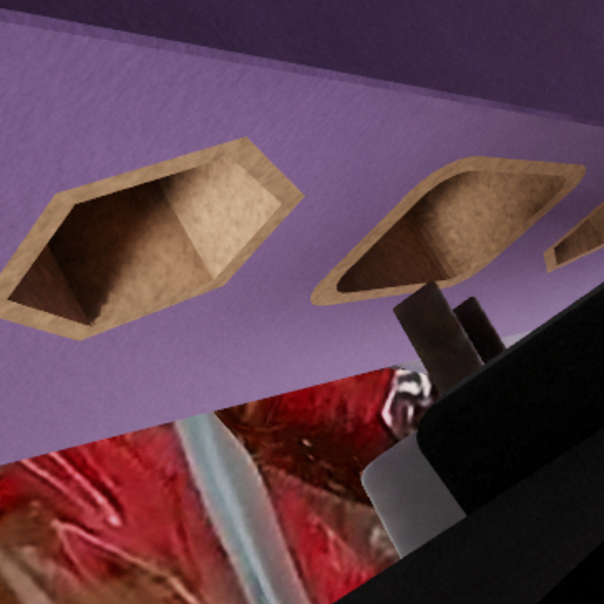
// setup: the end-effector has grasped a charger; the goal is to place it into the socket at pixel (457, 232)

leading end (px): [435, 301]
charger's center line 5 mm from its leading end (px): [455, 335]
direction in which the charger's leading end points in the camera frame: [-0.49, -0.82, 0.28]
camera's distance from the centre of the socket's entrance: 13.3 cm
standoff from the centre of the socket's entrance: 12.9 mm
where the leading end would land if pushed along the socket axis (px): [382, 217]

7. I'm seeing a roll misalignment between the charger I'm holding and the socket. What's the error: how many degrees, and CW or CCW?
16° CW

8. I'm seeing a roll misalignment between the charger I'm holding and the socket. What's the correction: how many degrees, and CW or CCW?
16° CCW

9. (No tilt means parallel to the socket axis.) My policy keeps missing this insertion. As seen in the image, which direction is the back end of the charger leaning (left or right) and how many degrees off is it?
Left, 2 degrees

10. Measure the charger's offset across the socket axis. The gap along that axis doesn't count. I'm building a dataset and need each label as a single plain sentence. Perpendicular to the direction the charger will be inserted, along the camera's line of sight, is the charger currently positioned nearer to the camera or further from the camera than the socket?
It is positioned nearer to the camera.

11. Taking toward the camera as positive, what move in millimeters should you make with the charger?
-21.0 mm

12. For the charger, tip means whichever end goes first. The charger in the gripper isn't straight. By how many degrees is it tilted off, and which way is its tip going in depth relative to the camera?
4°, tip away from the camera

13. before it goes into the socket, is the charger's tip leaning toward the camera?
no
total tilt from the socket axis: 5 degrees
